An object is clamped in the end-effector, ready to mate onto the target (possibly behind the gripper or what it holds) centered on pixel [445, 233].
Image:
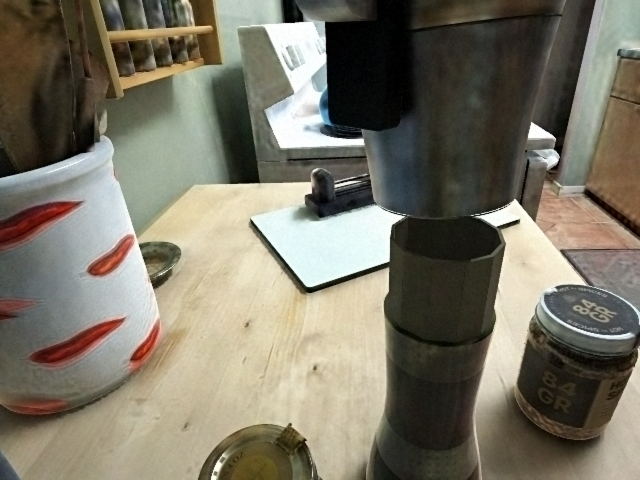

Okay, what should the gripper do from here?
Tilt the object's back end 4.0° right and 3.7° to the near side, pivoting on its leading end. Shift the object 2.8 mm right and 5.0 mm to the far side. Then guide it straight on.
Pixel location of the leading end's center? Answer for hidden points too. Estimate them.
[441, 194]
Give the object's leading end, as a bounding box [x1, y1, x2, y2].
[373, 175, 516, 219]
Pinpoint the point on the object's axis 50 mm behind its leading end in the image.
[443, 39]
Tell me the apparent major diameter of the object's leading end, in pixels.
143 px
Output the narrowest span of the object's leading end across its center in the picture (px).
44 px
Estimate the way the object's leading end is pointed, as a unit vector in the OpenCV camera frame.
[0.11, 0.91, 0.40]
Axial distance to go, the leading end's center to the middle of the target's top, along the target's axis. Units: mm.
18.2 mm
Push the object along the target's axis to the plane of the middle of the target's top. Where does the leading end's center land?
[437, 239]
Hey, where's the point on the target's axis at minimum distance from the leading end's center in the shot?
[449, 189]
